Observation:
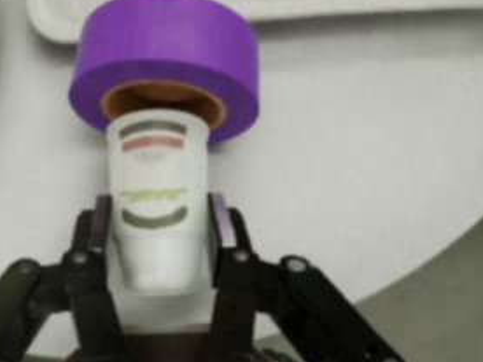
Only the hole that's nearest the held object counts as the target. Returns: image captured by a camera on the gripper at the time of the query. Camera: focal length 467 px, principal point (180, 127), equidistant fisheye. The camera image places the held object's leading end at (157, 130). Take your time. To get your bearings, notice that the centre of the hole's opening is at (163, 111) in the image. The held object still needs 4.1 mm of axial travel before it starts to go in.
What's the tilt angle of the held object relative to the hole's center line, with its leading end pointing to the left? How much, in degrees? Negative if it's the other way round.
6
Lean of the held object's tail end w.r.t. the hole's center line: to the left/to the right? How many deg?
right, 6 degrees
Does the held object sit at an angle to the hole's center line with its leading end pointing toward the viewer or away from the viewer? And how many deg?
0 degrees
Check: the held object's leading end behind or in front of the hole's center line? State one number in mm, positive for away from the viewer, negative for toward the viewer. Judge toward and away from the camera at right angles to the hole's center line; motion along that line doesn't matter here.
11
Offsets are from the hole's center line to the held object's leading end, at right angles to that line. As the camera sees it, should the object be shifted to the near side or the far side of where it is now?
the near side
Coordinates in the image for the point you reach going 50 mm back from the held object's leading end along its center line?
(160, 243)
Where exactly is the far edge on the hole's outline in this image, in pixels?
(160, 134)
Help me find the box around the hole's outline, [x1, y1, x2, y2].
[106, 83, 220, 134]
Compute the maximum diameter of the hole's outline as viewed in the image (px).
115 px
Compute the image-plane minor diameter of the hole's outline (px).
50 px
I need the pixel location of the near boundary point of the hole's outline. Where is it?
(165, 83)
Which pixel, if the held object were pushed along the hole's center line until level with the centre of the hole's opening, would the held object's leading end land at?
(158, 122)
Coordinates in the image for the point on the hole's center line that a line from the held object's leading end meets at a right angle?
(162, 120)
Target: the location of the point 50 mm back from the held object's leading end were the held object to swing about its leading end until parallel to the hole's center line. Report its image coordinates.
(147, 243)
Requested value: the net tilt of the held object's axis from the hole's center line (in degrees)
6 degrees
